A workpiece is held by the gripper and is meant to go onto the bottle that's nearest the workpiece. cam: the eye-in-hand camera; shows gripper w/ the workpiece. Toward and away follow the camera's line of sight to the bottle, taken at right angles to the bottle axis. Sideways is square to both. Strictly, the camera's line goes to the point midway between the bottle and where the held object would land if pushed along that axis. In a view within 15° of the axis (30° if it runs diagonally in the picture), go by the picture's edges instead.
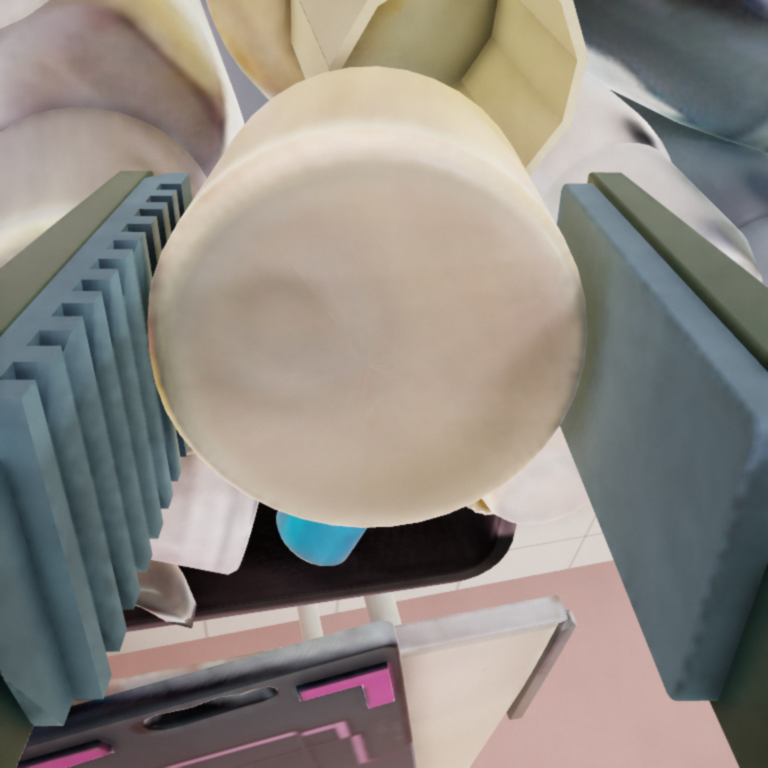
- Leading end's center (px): [371, 238]
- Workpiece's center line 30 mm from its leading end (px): [373, 352]
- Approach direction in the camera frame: [-0.24, -0.71, 0.66]
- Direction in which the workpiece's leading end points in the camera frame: [-0.02, -0.50, 0.86]
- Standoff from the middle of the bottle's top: 10.8 mm
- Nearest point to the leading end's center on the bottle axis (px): [487, 141]
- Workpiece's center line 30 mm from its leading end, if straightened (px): [442, 419]
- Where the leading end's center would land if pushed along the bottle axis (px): [353, 191]
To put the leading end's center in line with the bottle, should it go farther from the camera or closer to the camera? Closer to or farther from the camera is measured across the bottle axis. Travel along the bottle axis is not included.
Closer
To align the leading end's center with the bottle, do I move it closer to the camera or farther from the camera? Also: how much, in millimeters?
Closer, 4.3 mm
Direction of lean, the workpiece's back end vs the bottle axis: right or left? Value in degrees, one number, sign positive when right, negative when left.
-4
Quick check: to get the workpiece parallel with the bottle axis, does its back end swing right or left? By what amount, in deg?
Right, 4°
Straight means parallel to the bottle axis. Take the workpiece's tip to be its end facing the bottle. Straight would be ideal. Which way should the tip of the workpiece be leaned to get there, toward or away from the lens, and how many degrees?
Toward the lens, 21°
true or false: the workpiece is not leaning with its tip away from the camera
false
